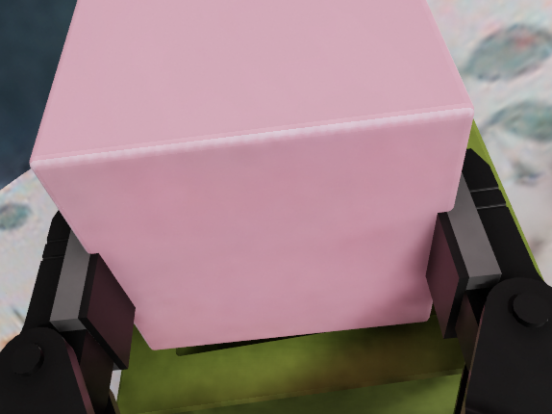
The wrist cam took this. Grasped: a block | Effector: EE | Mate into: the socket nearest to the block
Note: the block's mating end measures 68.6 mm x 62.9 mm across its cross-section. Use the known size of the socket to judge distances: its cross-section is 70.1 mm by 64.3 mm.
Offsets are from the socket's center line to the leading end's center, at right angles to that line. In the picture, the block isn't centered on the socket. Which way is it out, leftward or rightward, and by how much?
Leftward, 4 mm
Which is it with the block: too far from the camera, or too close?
Too close to the camera, 3 mm.
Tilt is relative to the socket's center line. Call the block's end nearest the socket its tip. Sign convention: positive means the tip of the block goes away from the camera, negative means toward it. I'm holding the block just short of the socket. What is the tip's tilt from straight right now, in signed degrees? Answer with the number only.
6
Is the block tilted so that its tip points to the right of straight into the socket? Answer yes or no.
no
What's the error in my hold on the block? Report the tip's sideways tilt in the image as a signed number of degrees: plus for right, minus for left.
-8°
